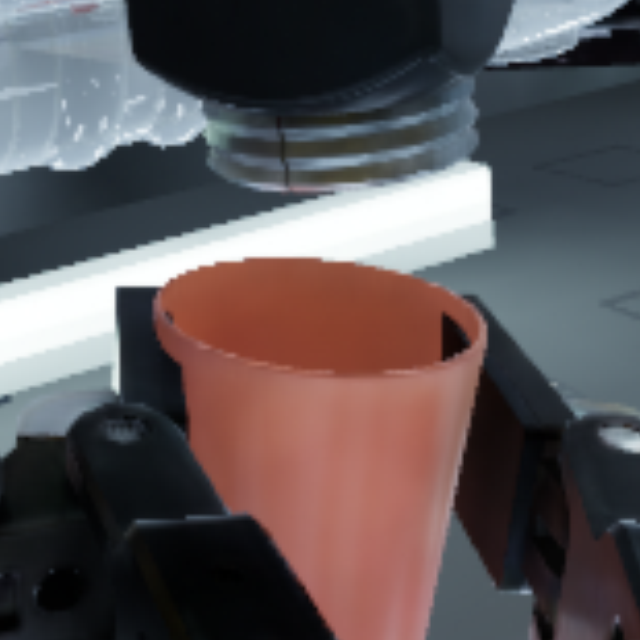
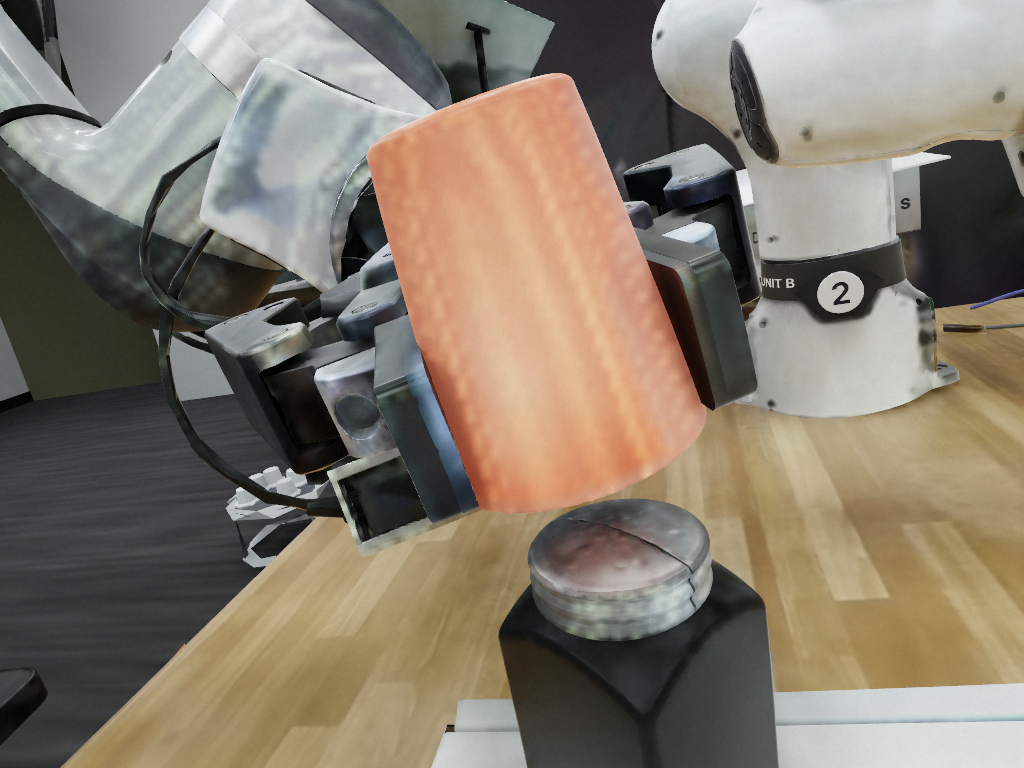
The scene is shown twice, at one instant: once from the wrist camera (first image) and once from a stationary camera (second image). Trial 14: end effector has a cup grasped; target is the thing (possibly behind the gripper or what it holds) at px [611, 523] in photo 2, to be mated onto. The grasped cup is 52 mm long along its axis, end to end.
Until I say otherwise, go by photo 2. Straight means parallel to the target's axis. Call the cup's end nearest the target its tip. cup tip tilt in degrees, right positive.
8
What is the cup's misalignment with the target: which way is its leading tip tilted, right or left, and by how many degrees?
Right, 8 degrees
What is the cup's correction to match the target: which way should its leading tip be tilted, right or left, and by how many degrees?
Left, 8 degrees
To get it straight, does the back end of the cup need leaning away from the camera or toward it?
Away from the camera
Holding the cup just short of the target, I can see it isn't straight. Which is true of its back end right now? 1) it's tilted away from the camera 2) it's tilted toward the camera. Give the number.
2
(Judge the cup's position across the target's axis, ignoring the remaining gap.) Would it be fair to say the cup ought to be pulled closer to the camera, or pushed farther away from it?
pushed
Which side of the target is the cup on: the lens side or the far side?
the lens side
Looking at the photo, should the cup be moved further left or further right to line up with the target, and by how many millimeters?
Further right, 3.2 mm
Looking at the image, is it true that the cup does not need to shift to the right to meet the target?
No
